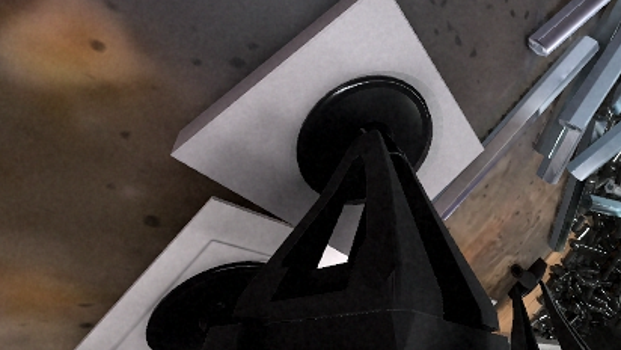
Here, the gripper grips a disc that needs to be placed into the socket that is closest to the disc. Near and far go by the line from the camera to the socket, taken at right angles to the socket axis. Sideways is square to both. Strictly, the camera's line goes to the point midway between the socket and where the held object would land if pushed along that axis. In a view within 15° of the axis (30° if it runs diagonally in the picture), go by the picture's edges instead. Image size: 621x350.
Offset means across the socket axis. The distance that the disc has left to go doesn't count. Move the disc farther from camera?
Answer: Yes

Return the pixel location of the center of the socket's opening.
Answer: (375, 148)

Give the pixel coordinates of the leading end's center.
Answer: (368, 140)

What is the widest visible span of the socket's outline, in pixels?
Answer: 139

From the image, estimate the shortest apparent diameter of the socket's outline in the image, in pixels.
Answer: 106

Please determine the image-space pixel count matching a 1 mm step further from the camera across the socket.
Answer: 1.4

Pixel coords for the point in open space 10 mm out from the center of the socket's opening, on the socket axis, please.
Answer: (382, 158)

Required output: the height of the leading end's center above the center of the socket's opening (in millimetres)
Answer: 0.7

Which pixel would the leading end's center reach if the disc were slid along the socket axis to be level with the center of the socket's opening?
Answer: (368, 139)

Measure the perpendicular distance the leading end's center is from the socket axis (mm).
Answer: 8.6
